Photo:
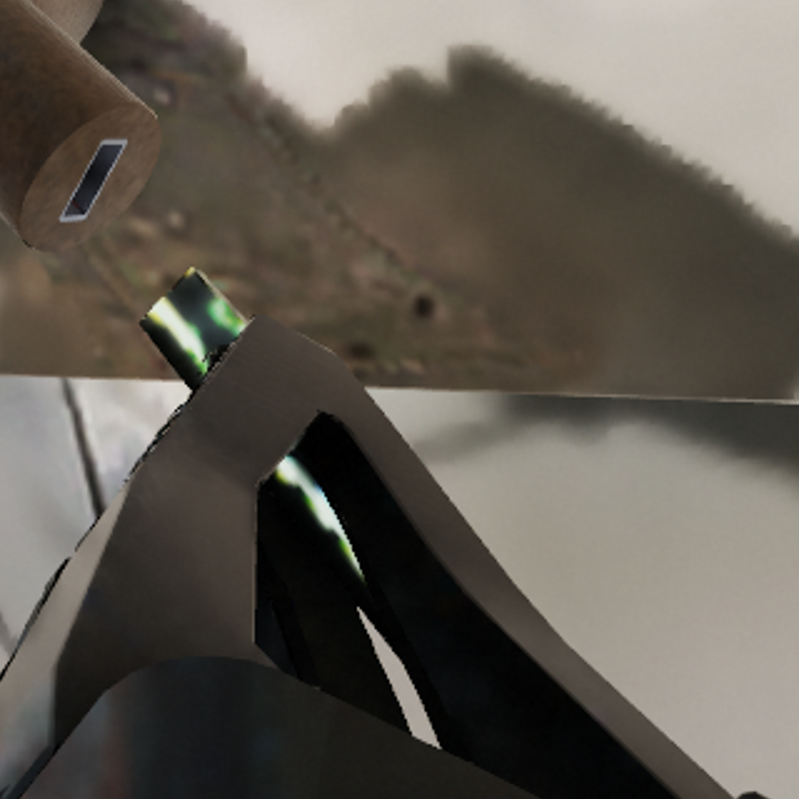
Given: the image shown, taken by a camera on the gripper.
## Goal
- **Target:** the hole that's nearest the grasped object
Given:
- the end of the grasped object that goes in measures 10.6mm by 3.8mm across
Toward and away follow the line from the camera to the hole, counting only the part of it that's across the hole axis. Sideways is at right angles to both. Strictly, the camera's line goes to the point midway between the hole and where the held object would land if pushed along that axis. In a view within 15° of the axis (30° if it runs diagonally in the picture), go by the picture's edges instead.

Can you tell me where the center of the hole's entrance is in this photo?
(93, 180)
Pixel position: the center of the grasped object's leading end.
(169, 296)
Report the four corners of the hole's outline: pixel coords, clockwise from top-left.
(101, 144), (124, 144), (85, 215), (62, 216)
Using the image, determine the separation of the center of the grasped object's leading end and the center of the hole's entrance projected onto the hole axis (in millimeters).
17.8
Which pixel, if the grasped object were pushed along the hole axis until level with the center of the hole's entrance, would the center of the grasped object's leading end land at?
(79, 203)
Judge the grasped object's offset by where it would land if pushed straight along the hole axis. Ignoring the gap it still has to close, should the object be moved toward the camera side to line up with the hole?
Yes
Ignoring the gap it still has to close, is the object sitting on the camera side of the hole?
No
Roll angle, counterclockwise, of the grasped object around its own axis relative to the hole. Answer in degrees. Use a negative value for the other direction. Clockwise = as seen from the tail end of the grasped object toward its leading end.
-20
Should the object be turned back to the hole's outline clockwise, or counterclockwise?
counterclockwise
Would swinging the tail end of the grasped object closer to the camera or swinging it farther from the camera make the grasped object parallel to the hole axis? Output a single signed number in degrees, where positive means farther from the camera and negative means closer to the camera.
-6
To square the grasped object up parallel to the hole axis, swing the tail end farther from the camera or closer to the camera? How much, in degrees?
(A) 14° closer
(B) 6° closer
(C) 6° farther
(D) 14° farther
B
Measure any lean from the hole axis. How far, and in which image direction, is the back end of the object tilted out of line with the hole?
4° to the left
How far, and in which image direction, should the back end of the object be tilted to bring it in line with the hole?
4° to the right
